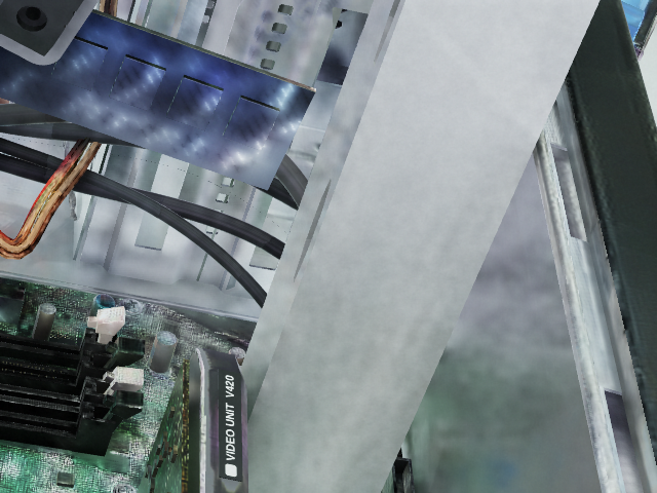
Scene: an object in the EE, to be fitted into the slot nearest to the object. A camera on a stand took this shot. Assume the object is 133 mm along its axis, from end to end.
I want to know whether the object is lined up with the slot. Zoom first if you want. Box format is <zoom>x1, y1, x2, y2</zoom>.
<zoom>50, 0, 450, 400</zoom>
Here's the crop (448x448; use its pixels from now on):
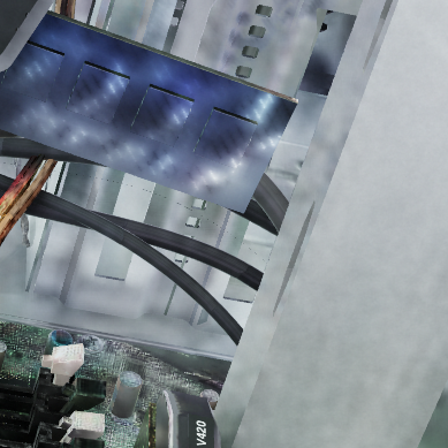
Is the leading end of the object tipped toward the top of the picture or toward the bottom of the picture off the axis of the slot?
Down
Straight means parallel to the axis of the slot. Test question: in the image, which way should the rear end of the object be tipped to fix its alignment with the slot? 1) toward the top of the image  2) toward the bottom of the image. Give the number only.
2
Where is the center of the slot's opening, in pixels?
x=293, y=259
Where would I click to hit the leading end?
x=270, y=157
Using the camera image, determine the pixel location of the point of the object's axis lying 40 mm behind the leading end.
x=84, y=91
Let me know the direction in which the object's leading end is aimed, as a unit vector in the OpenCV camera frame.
[0.93, 0.32, 0.21]
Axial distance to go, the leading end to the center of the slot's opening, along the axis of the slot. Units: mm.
8.7 mm
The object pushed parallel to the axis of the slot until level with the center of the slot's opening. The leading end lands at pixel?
x=311, y=165
